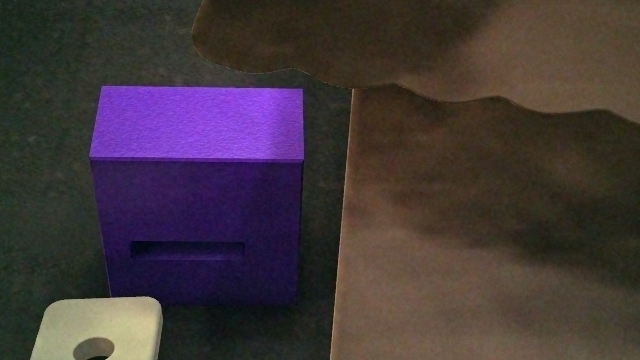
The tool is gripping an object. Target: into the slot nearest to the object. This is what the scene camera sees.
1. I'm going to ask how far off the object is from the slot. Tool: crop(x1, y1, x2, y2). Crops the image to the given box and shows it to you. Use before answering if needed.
crop(0, 0, 360, 360)
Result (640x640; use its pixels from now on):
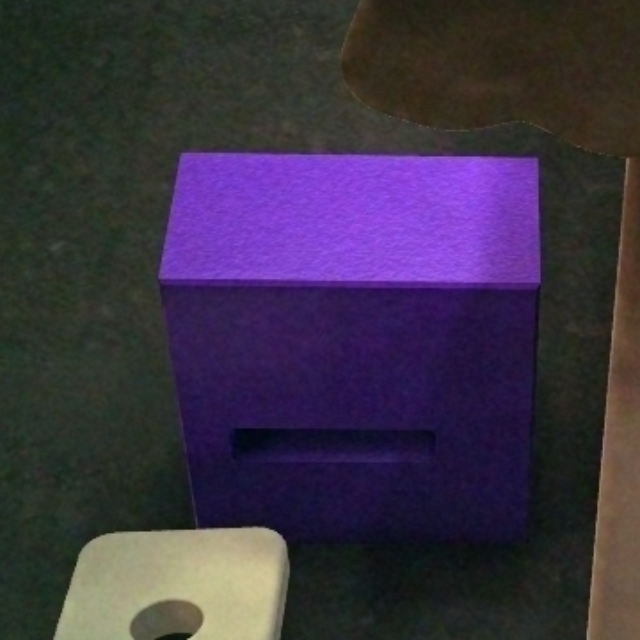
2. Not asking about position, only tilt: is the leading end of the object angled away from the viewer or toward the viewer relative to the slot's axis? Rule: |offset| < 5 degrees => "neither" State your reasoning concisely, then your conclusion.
If it were straight, the object would be seen about 52° from end-on
It's seen about 39° from end-on
Its back end leans 52 - 39 = 13° toward the viewer, so its leading end points away from the viewer
=> away
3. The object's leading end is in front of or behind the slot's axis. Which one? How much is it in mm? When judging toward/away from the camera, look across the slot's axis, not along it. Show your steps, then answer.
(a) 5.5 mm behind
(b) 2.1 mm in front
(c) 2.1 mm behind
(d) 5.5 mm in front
Leading end at [187, 542], slot at [333, 445]
Gap along the axis ≈ 16.7 mm
Pushed straight in, it lands at [200, 456]
Its miss has a component of 23.8 px away from the viewer
Scale that way ≈ 4.32 px/mm
Offset = 23.8 / 4.32 = 5.5 mm
=> a
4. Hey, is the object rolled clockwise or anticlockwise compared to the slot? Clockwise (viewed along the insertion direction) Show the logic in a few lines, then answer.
Across its leading end, its midline runs from [96, 547] to [278, 538]
Matched to the slot, that would run from [95, 542] to [279, 543]
So it's rolled about 4° anticlockwise
=> anticlockwise
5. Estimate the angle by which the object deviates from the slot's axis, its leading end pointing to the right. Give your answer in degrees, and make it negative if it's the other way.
2
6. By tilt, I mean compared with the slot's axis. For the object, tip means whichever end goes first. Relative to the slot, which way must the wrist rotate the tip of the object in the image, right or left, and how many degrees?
Left, 2 degrees
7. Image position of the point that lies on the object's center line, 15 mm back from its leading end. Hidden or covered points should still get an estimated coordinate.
[172, 609]
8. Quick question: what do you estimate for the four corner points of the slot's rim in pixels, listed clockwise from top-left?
[228, 428], [435, 430], [436, 462], [232, 461]
